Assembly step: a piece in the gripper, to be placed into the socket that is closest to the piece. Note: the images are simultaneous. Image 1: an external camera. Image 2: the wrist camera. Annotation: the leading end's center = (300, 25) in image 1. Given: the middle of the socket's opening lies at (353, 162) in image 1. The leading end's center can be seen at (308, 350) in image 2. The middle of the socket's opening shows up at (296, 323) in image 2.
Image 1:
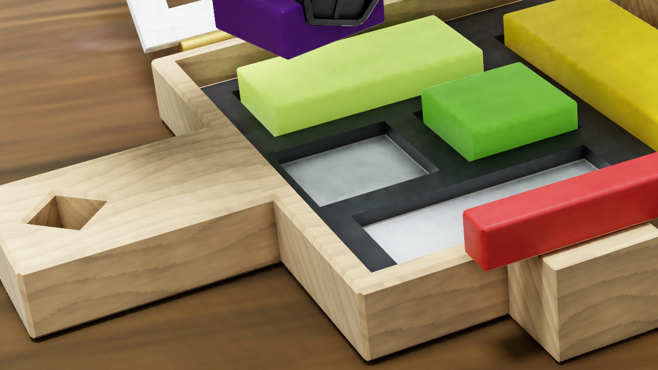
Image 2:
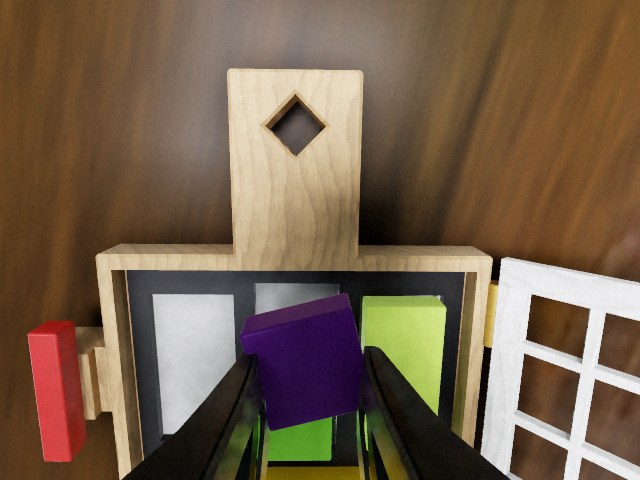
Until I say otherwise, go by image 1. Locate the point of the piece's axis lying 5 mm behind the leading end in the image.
(297, 4)
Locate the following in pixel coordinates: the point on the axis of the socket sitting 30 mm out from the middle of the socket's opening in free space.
(340, 42)
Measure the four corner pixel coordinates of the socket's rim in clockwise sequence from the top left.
(269, 153), (384, 120), (440, 170), (319, 207)
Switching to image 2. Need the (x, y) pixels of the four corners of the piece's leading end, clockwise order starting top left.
(245, 316), (346, 291), (369, 382), (273, 405)
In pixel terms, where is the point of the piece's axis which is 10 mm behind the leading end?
(309, 370)
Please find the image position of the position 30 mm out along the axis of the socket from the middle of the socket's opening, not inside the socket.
(292, 366)
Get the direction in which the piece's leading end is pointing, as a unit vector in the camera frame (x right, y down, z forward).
[-0.03, -0.22, 0.98]
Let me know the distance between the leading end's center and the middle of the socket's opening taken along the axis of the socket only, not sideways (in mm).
34.4 mm
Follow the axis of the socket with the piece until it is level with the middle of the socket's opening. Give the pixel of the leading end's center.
(310, 303)
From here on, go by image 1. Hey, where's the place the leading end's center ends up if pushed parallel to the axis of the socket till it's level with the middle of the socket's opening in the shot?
(315, 162)
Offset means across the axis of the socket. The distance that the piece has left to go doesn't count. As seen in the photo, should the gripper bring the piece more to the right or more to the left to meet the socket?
It should bring it more to the right.
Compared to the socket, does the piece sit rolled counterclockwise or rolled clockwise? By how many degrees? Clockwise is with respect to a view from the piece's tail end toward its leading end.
Counterclockwise, 15 deg
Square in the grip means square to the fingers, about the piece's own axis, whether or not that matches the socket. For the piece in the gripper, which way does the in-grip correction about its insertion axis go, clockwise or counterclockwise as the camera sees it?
clockwise
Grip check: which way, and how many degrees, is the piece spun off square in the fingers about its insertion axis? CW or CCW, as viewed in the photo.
CCW 13°
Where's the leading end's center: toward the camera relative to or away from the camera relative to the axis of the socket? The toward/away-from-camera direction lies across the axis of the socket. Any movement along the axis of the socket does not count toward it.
Away
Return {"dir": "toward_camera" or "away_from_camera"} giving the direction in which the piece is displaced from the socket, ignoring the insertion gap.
{"dir": "away_from_camera"}
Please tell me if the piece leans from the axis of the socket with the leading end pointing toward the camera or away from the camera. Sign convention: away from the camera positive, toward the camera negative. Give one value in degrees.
-1
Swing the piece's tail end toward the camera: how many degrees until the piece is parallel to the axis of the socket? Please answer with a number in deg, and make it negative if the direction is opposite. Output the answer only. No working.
1
